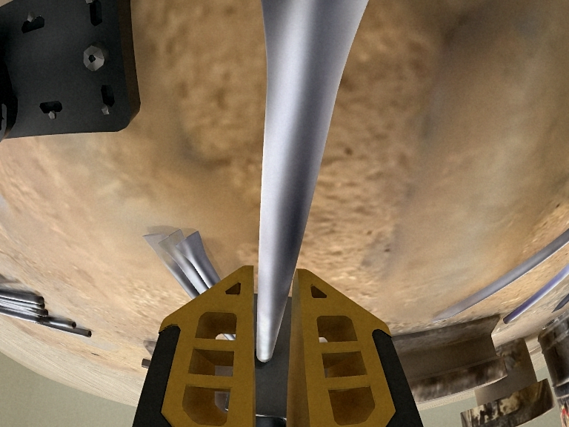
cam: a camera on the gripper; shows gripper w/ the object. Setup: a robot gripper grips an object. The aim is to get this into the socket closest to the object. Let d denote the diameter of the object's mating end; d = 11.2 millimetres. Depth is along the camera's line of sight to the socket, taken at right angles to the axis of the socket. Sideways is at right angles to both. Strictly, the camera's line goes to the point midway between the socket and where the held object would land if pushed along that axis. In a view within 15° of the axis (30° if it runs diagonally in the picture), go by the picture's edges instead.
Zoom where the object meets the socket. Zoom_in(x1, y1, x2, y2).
zoom_in(220, 310, 320, 410)
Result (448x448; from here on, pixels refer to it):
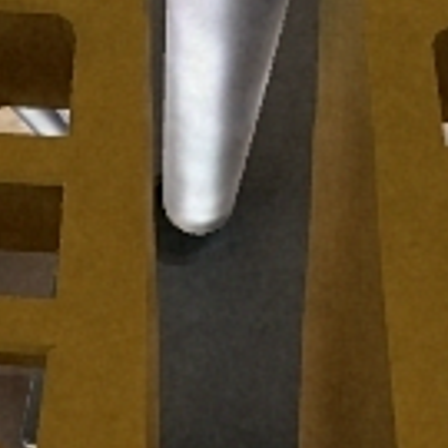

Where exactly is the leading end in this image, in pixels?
[198, 201]

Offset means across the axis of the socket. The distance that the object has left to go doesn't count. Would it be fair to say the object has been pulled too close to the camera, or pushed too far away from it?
pushed

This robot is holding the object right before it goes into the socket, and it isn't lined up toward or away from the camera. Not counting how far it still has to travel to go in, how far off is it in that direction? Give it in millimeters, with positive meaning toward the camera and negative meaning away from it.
-1 mm

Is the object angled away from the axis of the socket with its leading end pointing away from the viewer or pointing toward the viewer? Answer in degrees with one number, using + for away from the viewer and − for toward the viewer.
8

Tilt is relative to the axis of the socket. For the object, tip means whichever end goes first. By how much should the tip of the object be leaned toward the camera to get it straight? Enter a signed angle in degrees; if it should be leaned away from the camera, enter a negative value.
8°

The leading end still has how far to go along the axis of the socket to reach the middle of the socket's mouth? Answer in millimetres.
1 mm

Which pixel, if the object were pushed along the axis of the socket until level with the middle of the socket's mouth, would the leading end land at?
[199, 202]

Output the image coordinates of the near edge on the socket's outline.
[194, 254]

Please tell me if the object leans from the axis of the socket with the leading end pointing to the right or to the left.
Left

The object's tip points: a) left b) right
a

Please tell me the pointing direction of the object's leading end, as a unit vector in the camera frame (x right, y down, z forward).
[-0.09, 0.64, 0.76]
